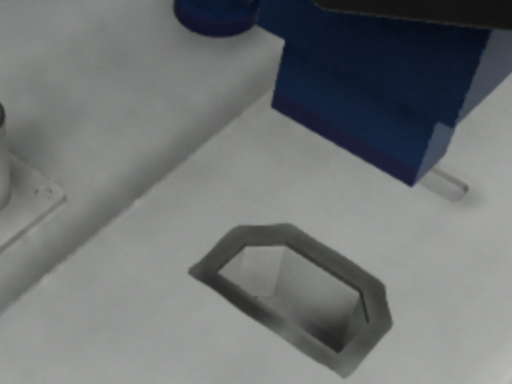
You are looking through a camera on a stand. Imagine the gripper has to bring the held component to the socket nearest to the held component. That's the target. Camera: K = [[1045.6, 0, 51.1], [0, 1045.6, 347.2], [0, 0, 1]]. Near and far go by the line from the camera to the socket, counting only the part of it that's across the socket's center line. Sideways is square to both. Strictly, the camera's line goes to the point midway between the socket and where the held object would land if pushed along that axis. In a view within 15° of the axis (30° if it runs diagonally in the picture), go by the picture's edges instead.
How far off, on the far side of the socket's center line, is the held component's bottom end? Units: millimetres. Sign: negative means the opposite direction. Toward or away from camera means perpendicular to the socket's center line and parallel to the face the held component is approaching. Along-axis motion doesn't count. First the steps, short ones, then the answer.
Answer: Bottom at [361, 125], socket at [299, 287]
Gap along the axis ≈ 27.4 mm
Pushed straight in, it lands at [312, 292]
Its miss has a component of 1.8 px nearer to the camera
Scale that way ≈ 6.34 px/mm
Offset = 1.8 / 6.34 = 0.3 mm
Answer: -0.3

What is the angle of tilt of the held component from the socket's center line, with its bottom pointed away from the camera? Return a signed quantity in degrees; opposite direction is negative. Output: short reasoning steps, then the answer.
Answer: Bottom at [361, 125]
10 mm back along its center line: [385, 45]
If it were straight, that would be at [384, 45]
The difference has a component of 0.4 px further from the camera
At about 6.95 px/mm, that's 0.4 / 6.95 = 0.1 mm
Its back end leans asin(0.1 / 10) = 1° that way, so its bottom points nearer to the camera
Answer: -1

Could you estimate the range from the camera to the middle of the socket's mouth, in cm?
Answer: 13.2 cm

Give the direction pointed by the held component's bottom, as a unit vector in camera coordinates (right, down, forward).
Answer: [0.02, 0.57, 0.82]
